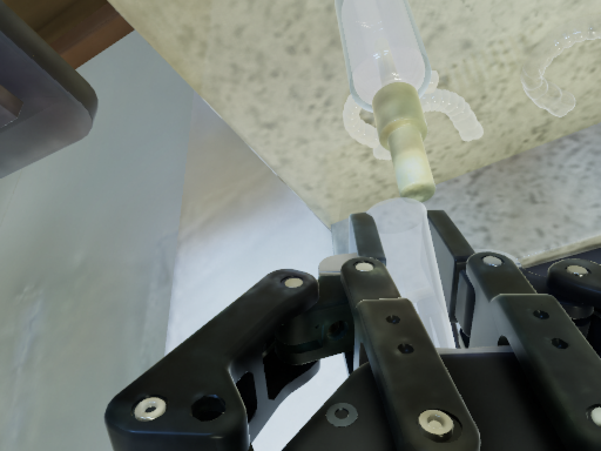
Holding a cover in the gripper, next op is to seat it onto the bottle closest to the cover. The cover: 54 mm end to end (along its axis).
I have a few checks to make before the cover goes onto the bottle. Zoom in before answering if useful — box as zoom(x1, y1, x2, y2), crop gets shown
zoom(320, 140, 510, 330)
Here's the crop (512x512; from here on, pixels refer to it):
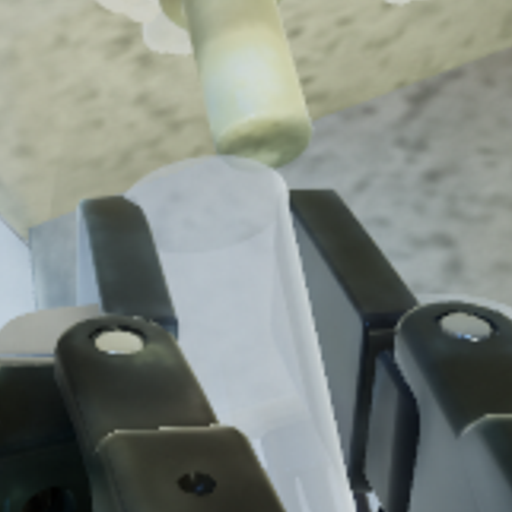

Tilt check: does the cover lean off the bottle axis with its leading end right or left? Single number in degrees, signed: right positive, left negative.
+1

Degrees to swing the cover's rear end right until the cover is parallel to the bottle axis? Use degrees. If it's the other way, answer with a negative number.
+1

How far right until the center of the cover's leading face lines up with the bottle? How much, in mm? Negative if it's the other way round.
+9

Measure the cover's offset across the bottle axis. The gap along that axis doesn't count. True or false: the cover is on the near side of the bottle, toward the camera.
False

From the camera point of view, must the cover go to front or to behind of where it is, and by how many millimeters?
To front, 4 mm

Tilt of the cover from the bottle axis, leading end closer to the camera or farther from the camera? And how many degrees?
closer, 1°
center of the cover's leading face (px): (202, 206)
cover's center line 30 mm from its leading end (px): (240, 418)
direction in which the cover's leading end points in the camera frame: [-0.03, -0.82, 0.58]
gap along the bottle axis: 4 mm
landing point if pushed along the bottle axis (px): (196, 179)
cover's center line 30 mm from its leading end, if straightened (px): (245, 416)
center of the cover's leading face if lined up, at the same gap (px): (271, 174)
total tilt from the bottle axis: 1°
